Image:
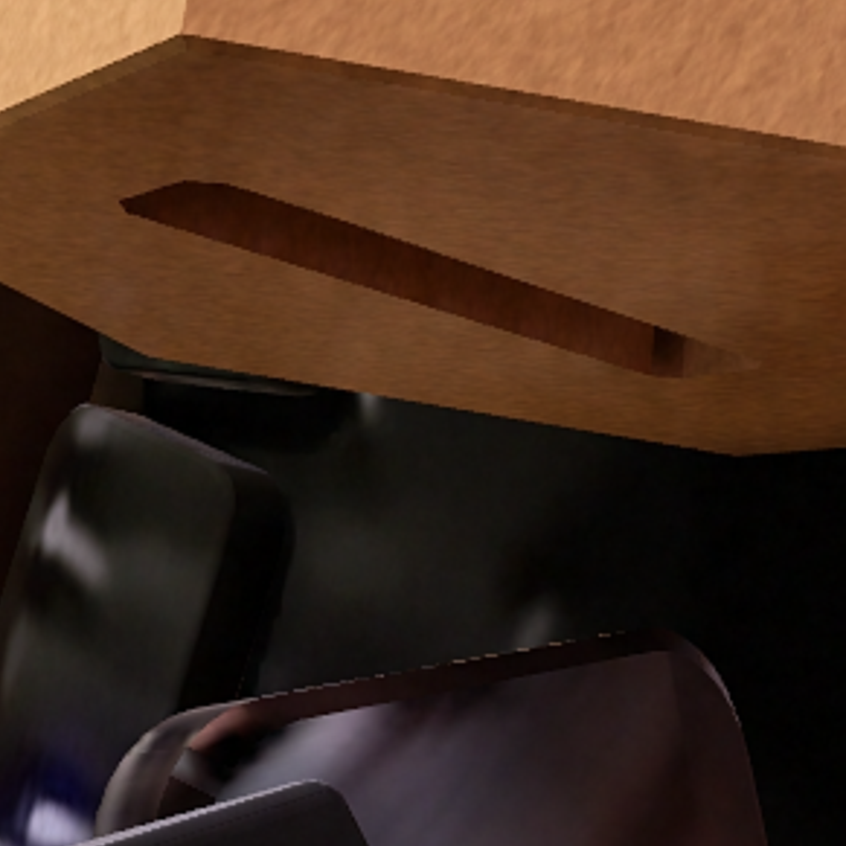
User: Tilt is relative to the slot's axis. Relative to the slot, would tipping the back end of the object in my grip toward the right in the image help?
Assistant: No

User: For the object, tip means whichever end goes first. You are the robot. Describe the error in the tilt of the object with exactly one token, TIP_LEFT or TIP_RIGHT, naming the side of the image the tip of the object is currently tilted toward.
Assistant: TIP_LEFT

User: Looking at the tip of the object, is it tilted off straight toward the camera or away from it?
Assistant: Toward

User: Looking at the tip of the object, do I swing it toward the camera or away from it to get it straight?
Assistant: Away

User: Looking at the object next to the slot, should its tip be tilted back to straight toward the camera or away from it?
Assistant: Its tip should be tilted back away from the camera.
